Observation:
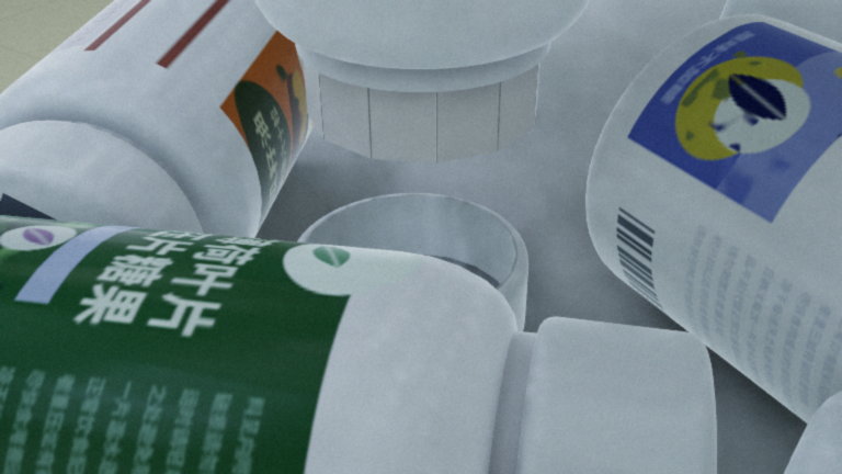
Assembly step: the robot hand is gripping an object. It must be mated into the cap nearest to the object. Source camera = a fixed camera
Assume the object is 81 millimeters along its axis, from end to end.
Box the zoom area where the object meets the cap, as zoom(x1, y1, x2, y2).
zoom(170, 0, 610, 440)
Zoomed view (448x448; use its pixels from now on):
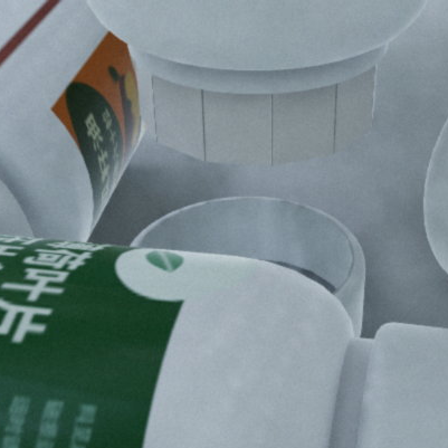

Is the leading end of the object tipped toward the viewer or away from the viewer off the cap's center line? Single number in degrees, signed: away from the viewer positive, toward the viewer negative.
0

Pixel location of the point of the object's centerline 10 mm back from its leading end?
(257, 44)

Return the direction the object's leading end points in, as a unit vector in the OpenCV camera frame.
[0.01, 0.83, 0.56]

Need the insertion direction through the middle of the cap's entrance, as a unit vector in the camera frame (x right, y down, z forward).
[0.03, 0.83, 0.55]

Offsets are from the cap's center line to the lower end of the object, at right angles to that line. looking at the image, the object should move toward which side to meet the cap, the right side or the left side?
the left side

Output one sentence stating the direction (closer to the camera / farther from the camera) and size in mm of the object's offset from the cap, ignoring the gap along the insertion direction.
The object is 1.7 mm closer to the camera.

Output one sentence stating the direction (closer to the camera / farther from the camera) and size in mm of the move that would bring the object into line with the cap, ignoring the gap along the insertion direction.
Move it 1.7 mm farther from the camera.

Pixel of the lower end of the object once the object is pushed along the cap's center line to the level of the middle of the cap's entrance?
(263, 260)

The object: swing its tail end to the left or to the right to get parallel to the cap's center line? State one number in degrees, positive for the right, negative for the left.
-1

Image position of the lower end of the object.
(258, 109)

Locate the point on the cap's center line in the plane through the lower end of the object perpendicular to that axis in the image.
(235, 105)

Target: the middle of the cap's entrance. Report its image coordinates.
(242, 255)

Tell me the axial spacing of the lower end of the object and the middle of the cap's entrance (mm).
26.8

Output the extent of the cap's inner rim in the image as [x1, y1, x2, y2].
[133, 199, 352, 323]
